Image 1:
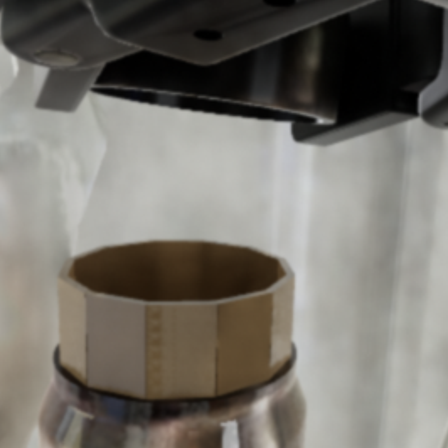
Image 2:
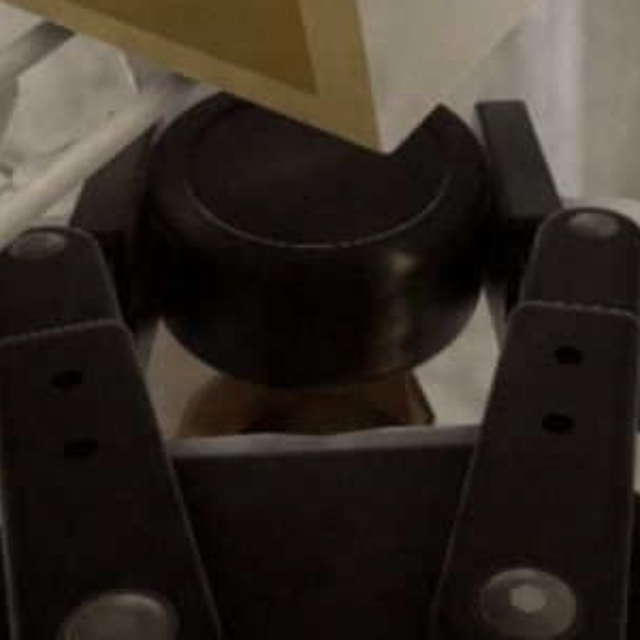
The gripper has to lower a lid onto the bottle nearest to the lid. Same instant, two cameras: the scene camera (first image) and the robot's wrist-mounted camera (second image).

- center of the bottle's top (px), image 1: (180,266)
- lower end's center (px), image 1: (207,106)
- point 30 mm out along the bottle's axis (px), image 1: (182,84)
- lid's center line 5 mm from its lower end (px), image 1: (211,77)
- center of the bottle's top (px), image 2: (302,434)
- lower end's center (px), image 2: (319,271)
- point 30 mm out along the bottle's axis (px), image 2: (266,297)
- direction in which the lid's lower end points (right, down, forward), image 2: [-0.04, 0.81, 0.58]
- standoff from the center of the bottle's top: 26 mm
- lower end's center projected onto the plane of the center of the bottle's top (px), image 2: (344,389)
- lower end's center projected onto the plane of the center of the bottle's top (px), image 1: (204,252)
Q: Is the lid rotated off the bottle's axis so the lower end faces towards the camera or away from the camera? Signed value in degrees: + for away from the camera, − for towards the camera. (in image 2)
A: -5
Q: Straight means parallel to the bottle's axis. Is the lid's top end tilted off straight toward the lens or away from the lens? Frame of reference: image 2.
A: Away from the lens, 5 degrees.
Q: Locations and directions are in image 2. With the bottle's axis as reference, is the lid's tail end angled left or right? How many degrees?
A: 8 degrees right
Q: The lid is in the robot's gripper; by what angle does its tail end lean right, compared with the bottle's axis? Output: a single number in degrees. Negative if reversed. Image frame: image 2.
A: +8
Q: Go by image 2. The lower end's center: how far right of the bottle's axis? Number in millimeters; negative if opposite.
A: +7
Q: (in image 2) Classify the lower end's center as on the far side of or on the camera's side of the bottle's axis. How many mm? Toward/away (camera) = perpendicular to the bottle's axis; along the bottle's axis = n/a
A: 6 mm to the far side
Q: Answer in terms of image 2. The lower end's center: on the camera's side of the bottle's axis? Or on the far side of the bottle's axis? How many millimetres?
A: 6 mm to the far side
